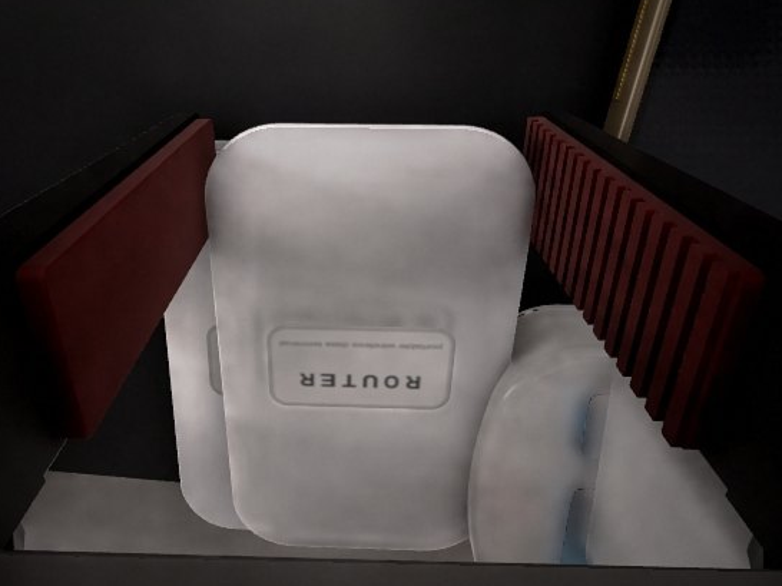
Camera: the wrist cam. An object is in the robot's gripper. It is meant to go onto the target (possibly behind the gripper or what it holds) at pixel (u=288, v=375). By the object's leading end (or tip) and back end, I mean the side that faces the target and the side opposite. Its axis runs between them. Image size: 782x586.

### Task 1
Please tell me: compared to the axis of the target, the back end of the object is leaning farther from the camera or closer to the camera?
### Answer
Farther

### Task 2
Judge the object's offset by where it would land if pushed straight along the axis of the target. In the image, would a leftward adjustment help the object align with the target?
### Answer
Yes

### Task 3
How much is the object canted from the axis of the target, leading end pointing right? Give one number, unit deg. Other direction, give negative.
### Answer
0

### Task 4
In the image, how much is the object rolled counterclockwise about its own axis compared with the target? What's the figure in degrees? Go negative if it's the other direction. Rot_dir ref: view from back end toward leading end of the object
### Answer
0

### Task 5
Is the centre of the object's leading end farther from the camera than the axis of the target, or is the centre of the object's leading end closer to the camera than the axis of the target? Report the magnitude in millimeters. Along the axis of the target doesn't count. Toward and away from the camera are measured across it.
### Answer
Closer, 12.4 mm

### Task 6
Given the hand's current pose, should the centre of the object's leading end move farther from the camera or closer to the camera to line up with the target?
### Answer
Farther
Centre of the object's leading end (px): [363, 371]
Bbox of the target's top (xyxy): [156, 172, 414, 535]
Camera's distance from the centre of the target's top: 14.8 cm
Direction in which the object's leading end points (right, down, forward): [0.04, -0.41, 0.91]
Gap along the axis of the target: 14.5 mm
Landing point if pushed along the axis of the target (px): [362, 340]
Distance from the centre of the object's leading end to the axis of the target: 21.4 mm
